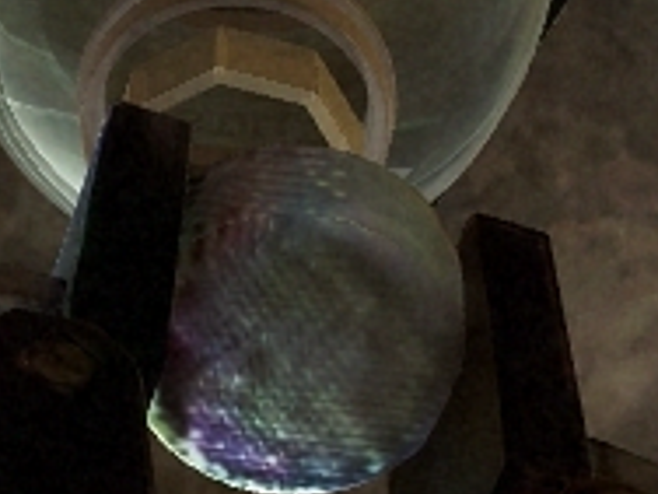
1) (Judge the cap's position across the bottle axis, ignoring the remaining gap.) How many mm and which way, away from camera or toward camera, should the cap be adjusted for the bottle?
7 mm toward the camera.

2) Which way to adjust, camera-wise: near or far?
Near.

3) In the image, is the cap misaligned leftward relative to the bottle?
No

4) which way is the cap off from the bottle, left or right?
right
